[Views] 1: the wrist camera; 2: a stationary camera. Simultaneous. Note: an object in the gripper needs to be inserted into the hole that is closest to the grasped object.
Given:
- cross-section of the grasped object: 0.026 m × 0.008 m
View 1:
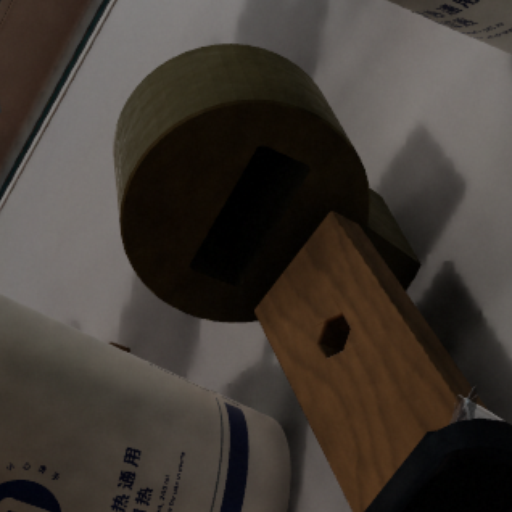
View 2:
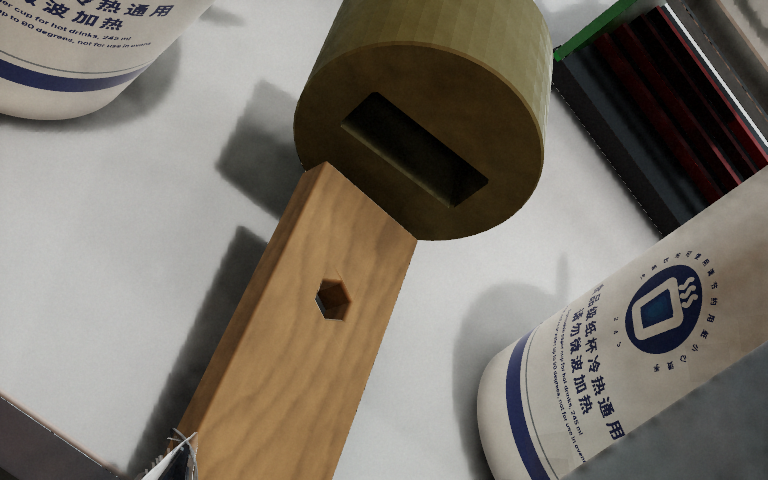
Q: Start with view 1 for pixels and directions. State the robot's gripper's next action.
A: Tilt the object's rear end 6° to the left and 7° toward the viewer, pivoting on its leading end. Twist it 7° anticlockwise, as seen from its rear end. Shift the object 7.1 mm to the left and 10.0 mm toward the viewer. Then slide it straight in.
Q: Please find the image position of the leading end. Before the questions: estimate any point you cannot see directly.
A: (305,267)
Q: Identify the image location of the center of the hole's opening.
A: (249,218)
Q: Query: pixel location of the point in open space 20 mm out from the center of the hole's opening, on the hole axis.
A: (266,269)
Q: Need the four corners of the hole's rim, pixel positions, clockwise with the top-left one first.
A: (259,143), (312,167), (239,288), (187,268)
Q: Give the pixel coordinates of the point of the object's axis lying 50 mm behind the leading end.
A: (408,442)
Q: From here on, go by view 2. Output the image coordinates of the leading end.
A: (362,206)
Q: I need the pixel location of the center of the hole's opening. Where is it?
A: (415,153)
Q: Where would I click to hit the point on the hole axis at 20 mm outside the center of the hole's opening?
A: (396,224)
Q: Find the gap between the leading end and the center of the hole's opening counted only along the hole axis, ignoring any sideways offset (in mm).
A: 8.3 mm
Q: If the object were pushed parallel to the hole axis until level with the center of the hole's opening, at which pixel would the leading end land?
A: (370,179)
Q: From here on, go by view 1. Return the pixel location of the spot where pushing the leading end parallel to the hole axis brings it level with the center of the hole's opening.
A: (297,246)
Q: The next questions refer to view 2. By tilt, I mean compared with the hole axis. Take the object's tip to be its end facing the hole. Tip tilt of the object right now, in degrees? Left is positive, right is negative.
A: -5°
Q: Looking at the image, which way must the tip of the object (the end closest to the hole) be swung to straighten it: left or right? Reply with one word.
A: left
